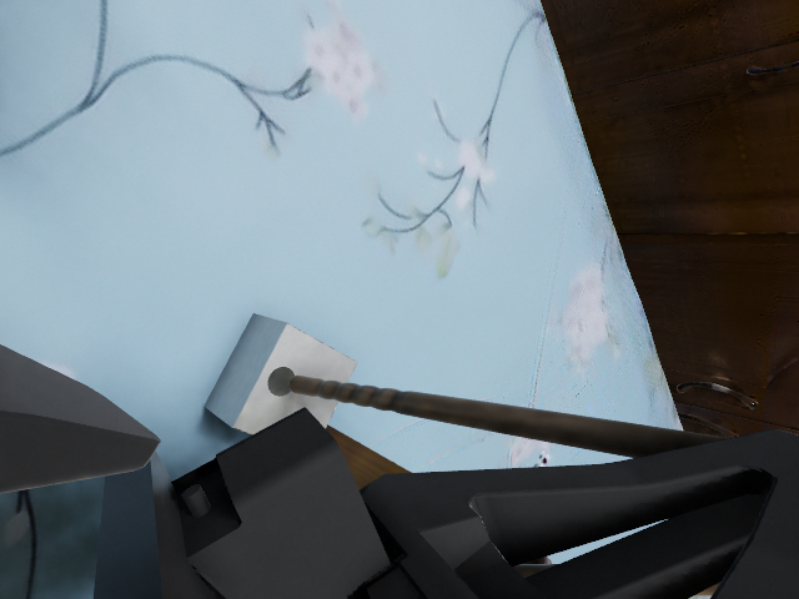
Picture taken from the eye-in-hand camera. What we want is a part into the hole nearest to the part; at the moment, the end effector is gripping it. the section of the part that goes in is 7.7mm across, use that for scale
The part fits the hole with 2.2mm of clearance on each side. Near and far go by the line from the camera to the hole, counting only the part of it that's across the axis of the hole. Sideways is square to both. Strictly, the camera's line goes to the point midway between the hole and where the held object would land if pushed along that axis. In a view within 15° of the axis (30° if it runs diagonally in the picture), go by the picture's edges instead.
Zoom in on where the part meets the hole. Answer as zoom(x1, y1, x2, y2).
zoom(240, 310, 370, 440)
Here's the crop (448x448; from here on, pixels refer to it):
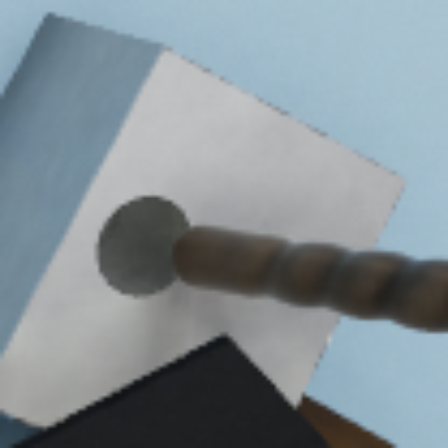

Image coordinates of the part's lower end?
[196, 255]

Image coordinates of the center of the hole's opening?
[145, 246]

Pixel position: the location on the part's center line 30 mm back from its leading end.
[342, 279]

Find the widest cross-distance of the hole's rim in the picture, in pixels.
106 px

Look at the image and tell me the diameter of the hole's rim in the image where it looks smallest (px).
91 px

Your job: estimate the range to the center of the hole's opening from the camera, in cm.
23.5 cm

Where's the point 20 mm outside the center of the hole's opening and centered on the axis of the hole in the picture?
[223, 283]

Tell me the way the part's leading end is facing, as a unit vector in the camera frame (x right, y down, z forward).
[-0.66, 0.03, 0.75]

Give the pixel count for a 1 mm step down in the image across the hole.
8.6

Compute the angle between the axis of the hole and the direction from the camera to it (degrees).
28°

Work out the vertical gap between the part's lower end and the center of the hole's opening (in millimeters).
1.5 mm

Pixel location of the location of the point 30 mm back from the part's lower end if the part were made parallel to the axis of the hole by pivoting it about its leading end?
[322, 314]

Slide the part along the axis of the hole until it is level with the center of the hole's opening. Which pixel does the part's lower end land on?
[190, 253]

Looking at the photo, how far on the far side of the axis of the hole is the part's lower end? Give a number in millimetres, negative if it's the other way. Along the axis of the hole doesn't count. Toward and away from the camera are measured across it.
5.9

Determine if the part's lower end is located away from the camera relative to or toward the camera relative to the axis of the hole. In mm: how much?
Away, 5.9 mm

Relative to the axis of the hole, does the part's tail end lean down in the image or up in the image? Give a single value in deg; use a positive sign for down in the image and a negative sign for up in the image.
-8

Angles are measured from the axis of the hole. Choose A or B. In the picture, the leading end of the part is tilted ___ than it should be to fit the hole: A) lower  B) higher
A
